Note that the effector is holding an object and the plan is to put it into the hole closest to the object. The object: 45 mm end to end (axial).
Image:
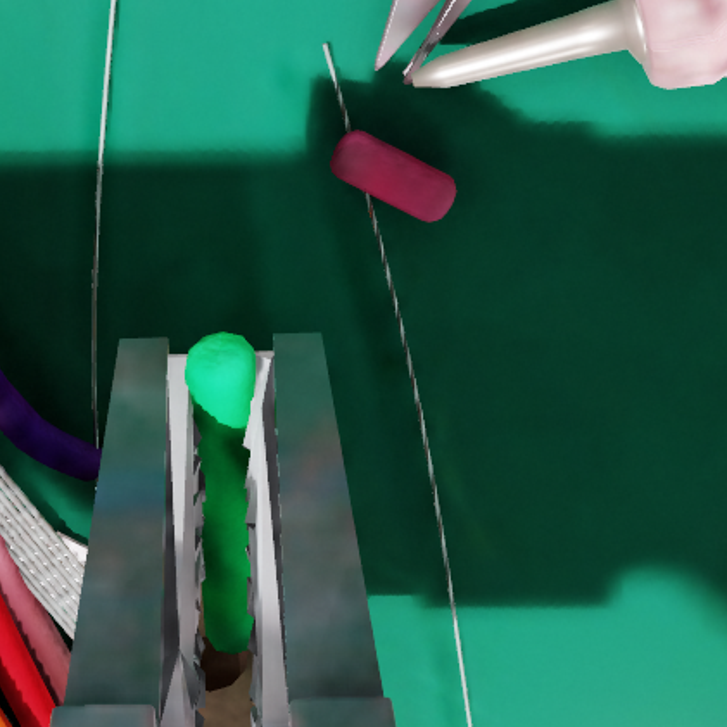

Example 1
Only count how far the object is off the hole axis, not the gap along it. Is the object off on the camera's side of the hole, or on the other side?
the other side
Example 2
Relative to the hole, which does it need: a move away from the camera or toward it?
toward
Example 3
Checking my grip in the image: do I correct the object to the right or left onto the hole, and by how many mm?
Left, 2.5 mm
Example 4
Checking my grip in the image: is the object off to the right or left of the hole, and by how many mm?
Right, 2.5 mm
